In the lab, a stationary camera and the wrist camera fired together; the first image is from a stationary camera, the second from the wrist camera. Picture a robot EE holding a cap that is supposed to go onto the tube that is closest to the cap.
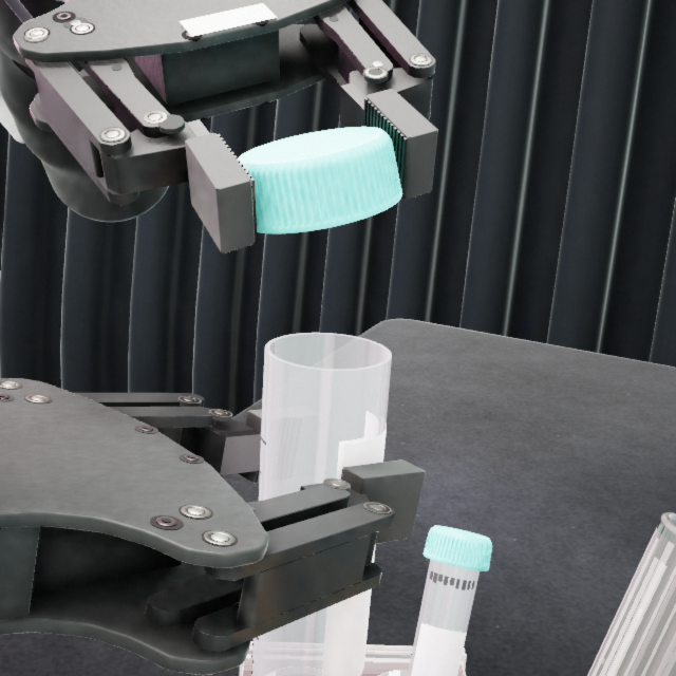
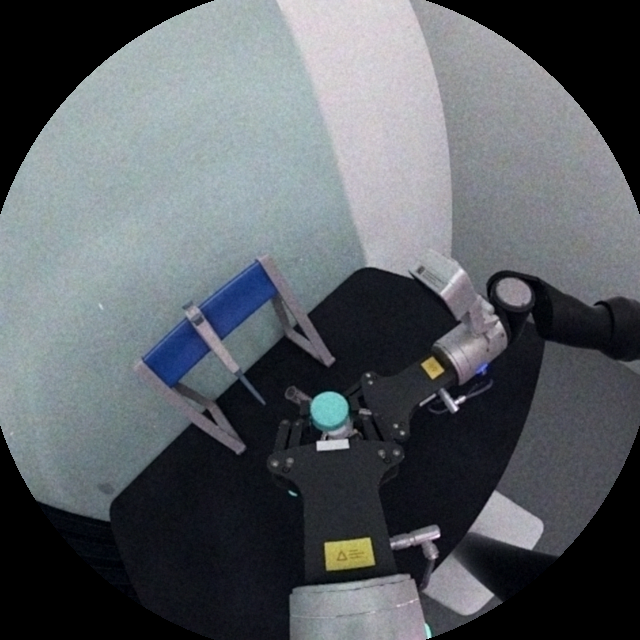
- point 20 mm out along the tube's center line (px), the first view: (333, 261)
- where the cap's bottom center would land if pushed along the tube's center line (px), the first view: (315, 348)
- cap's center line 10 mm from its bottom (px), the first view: (313, 162)
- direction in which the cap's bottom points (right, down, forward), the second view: [0.03, 0.69, 0.73]
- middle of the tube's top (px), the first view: (328, 350)
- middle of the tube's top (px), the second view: (334, 422)

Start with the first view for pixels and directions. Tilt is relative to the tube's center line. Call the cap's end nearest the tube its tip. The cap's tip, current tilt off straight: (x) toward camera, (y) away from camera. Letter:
y

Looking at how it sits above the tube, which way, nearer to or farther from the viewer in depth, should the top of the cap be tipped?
Away from the viewer
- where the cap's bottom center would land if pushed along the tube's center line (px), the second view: (336, 424)
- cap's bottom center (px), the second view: (329, 413)

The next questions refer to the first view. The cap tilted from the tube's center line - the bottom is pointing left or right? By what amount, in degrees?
right, 14°
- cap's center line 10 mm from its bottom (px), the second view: (329, 410)
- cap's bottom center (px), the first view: (322, 208)
